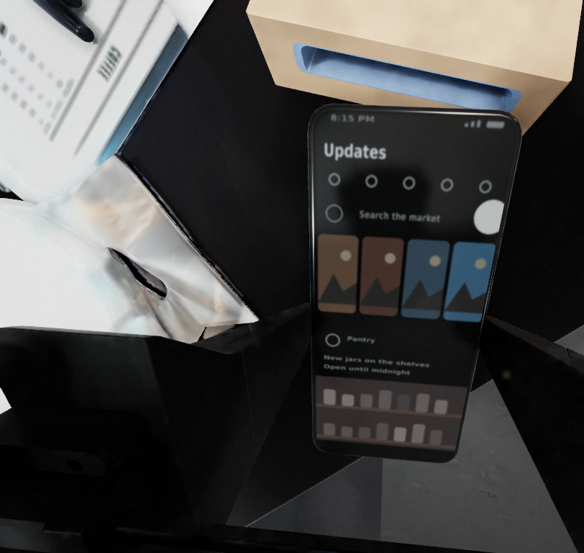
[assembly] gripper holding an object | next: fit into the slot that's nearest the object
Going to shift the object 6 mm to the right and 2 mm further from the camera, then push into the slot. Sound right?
No. That move goes the wrong way. Swing the object's tail end 11° to the left and 24° nearer to the camera, pivoting on its leading end. Move the object 6 mm to the left and 2 mm further from the camera. Then guide it straight in.
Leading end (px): (414, 109)
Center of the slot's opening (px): (404, 80)
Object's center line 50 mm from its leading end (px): (401, 249)
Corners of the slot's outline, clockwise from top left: (299, 44), (516, 90), (500, 114), (306, 72)
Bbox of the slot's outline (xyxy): [299, 44, 516, 114]
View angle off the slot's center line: 42°
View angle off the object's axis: 71°
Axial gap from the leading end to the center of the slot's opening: 12 mm
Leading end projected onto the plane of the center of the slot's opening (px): (421, 81)
